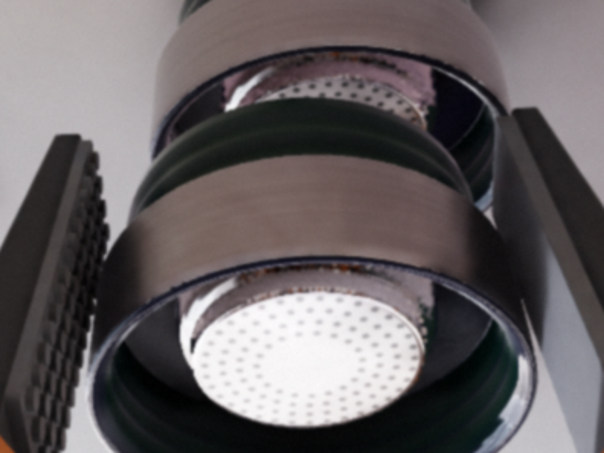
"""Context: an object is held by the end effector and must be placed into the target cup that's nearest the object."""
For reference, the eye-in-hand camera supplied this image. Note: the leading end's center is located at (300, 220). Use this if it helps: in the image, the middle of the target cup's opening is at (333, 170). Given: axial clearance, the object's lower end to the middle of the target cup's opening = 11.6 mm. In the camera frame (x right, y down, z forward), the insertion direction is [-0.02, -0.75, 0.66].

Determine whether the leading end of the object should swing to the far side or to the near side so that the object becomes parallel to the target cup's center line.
Near side

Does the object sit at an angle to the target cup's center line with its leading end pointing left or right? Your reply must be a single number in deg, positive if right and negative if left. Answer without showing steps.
-1

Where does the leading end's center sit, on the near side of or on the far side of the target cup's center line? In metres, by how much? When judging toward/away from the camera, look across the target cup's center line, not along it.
0.0014 m to the near side

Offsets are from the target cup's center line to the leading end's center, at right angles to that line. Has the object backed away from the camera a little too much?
No

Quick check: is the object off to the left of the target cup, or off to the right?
It's off to the left.
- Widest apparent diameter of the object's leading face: 335 px
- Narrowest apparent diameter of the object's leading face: 227 px
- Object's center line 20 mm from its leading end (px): (306, 312)
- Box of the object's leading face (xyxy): [133, 95, 467, 323]
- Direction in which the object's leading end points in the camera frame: [-0.03, -0.64, 0.77]
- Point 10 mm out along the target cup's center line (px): (336, 215)
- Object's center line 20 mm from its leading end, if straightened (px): (304, 322)
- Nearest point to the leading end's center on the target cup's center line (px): (336, 223)
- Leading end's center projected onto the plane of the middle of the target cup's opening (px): (298, 167)
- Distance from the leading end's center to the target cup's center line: 0.0065 m
